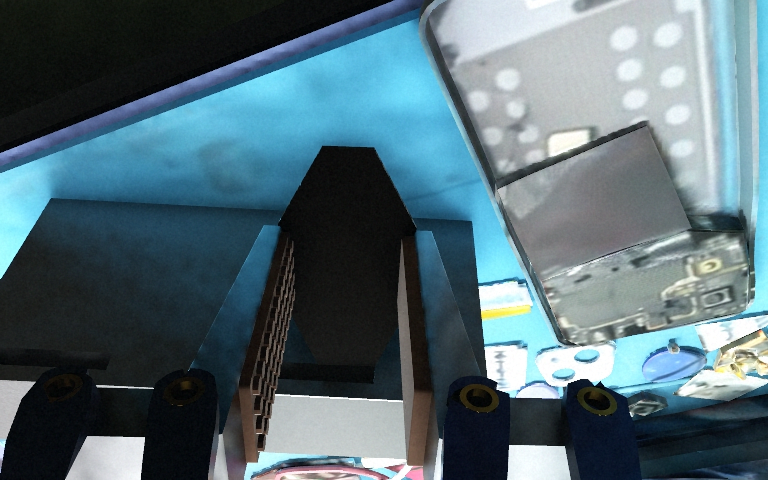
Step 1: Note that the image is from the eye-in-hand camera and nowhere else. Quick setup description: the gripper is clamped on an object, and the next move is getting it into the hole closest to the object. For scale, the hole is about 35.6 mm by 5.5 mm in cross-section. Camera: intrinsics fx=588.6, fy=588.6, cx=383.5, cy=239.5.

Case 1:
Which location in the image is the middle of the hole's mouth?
[312, 371]
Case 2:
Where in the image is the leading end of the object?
[346, 363]
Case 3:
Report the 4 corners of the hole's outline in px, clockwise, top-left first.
[251, 360], [374, 366], [373, 383], [248, 377]
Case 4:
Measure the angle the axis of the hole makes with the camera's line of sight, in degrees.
31°
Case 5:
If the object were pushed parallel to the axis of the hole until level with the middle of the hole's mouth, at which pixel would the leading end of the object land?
[346, 371]
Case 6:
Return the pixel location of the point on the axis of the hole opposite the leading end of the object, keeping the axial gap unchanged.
[311, 364]
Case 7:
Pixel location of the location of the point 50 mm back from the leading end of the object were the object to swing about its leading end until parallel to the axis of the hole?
[346, 243]
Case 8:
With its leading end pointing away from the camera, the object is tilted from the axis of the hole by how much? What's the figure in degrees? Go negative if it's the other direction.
-18
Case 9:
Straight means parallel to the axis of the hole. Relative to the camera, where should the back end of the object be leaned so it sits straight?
Toward the camera
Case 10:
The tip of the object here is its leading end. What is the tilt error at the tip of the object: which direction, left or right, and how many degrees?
Left, 2°
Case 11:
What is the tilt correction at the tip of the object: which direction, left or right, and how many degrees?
Right, 2°
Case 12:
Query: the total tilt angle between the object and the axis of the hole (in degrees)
18°
